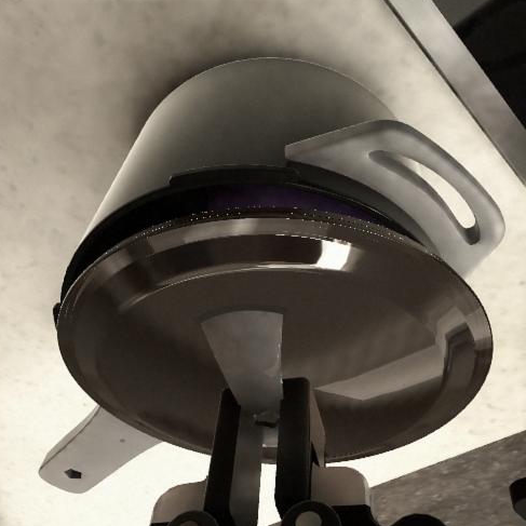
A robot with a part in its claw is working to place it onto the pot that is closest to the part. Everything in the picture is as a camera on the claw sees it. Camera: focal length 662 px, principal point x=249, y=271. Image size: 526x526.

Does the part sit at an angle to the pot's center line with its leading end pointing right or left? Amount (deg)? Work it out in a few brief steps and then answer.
Leading end at x=271, y=353
20 mm back along its center line: x=268, y=419
If it were straight, that would be at x=266, y=413
The difference has a component of 3.0 px right
At about 4.03 px/mm, that's 3.0 / 4.03 = 0.7 mm
Its back end leans asin(0.7 / 20) = 2° that way, so its leading end points left
Answer: left, 2 degrees
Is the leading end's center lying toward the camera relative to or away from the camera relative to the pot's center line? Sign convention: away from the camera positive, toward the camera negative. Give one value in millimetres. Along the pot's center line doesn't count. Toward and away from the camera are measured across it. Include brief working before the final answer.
Leading end at x=271, y=353, pot at x=255, y=345
Gap along the axis ≈ 8.9 mm
Pushed straight on, it lands at x=273, y=329
Its miss has a component of 17.2 px toward the camera
Scale that way ≈ 2.43 px/mm
Offset = 17.2 / 2.43 = 7.1 mm
Answer: -7.1
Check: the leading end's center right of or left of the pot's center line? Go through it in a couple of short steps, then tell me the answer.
Leading end at x=271, y=353, pot at x=255, y=345
Gap along the axis ≈ 8.9 mm
Pushed straight on, it lands at x=273, y=329
Its miss has a component of 16.3 px right
Scale that way ≈ 3.53 px/mm
Offset = 16.3 / 3.53 = 4.6 mm
Answer: right
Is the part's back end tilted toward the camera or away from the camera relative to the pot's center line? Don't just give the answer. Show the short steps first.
If it were straight, the part would be seen about 48° from end-on
It's seen about 55° from end-on
Its back end leans 55 - 48 = 7° away from the camera, so its leading end points toward the camera
Answer: away
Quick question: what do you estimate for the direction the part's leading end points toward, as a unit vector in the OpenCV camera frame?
[0.06, -0.74, 0.67]
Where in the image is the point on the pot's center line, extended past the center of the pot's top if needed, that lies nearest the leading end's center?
x=253, y=368
